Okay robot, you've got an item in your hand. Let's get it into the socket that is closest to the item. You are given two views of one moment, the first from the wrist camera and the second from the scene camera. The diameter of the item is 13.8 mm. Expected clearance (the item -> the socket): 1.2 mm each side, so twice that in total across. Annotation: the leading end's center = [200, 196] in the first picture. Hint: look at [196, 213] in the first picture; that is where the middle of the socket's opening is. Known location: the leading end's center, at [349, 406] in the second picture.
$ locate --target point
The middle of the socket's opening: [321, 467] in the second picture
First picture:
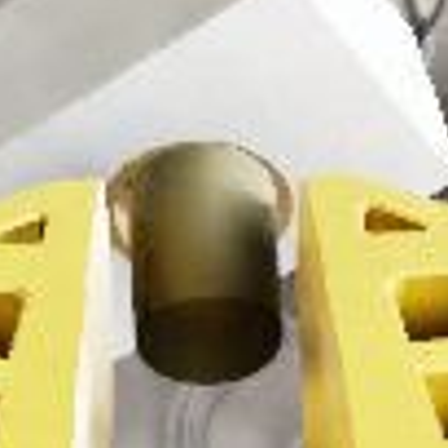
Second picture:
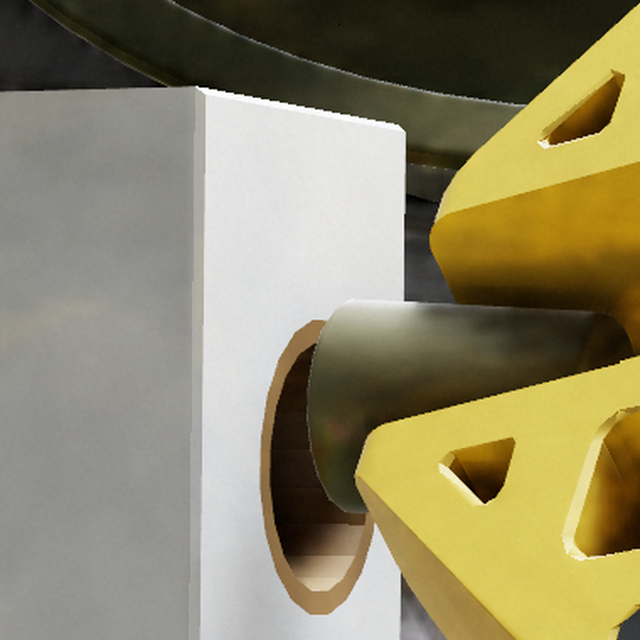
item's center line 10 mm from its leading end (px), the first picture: [205, 273]
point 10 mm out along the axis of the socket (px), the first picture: [202, 287]
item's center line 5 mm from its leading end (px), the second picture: [419, 407]
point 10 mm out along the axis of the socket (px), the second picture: [461, 468]
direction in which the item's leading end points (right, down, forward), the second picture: [-0.91, -0.02, 0.42]
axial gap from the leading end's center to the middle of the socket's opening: 4.2 mm
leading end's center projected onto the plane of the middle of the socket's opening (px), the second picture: [290, 406]
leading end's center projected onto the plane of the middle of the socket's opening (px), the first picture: [198, 166]

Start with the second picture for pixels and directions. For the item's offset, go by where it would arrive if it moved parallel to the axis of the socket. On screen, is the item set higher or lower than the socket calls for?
higher

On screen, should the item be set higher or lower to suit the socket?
lower

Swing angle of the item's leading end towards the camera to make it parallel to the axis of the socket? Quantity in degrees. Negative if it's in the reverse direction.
1

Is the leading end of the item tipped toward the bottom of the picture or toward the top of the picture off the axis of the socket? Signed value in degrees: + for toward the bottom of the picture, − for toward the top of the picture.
-1

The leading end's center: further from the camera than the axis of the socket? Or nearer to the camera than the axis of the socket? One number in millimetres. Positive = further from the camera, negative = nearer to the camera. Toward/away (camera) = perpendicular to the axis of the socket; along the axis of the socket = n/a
-5.0

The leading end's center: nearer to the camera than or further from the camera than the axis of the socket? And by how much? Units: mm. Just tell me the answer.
5.0 mm nearer
